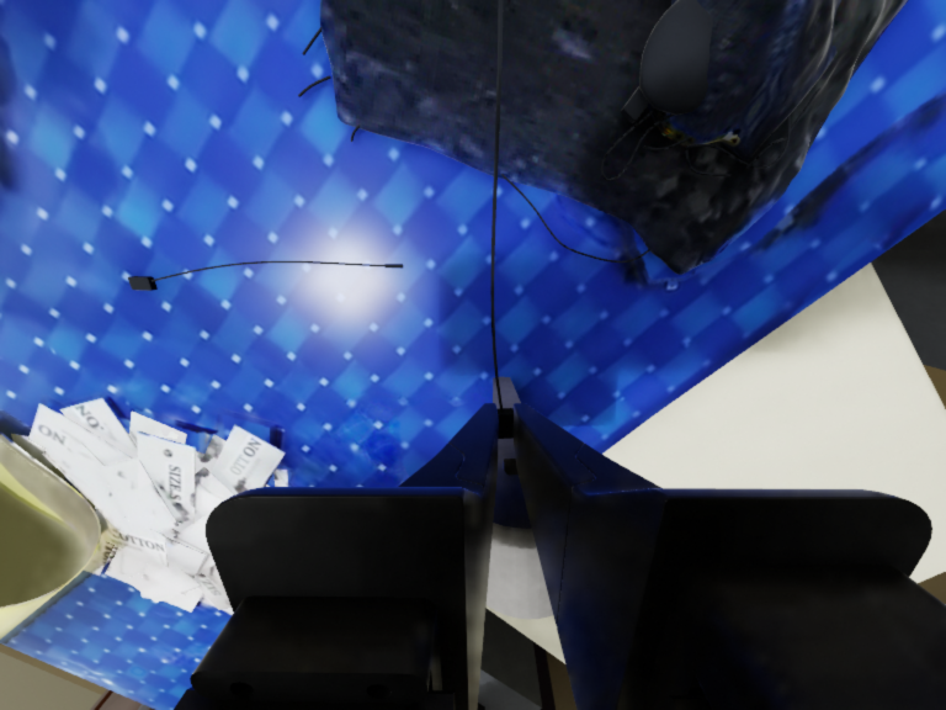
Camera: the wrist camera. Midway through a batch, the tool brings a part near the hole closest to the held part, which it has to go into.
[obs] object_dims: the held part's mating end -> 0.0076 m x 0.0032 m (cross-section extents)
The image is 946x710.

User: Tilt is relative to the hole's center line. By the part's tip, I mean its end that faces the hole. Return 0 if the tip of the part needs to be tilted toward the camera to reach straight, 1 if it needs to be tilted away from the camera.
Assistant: 0

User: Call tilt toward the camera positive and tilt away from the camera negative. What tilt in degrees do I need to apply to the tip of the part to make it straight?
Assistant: +8°

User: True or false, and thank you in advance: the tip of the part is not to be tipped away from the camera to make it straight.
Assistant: True

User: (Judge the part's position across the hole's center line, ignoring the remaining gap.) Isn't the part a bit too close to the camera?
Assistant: No

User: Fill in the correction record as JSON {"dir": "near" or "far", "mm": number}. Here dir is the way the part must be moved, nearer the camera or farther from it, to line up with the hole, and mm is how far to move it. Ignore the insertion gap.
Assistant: {"dir": "near", "mm": 2}

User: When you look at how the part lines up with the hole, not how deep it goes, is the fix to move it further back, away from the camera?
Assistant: No

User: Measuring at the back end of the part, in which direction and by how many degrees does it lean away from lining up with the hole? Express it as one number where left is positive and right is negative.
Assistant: -4°

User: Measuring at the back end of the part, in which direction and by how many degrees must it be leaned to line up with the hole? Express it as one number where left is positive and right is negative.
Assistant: +4°

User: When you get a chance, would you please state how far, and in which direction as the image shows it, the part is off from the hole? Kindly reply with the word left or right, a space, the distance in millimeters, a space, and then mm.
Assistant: left 5 mm
